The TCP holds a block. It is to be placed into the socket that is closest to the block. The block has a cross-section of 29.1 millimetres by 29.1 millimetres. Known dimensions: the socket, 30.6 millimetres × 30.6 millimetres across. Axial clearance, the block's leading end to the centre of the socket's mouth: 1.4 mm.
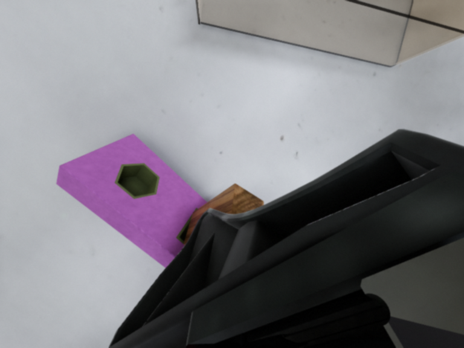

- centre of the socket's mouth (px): (201, 233)
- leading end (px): (202, 233)
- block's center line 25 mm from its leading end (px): (219, 224)
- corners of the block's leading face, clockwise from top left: (192, 212), (218, 224), (213, 256), (183, 244)
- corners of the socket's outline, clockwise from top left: (197, 210), (220, 231), (207, 260), (179, 237)
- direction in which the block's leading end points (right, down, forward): [-0.64, 0.48, 0.60]
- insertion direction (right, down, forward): [-0.66, 0.49, 0.56]
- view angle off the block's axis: 35°
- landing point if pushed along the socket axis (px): (201, 233)
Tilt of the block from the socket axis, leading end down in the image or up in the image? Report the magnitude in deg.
0°
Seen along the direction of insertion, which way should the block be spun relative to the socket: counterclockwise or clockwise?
It should be spun clockwise.
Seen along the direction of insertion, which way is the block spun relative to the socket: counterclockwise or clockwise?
It's spun counterclockwise.
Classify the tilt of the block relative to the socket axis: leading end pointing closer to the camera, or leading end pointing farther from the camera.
farther
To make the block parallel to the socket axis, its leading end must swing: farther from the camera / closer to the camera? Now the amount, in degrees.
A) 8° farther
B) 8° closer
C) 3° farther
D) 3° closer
D
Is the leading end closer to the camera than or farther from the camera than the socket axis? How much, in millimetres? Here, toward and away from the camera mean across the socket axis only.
0.0 mm
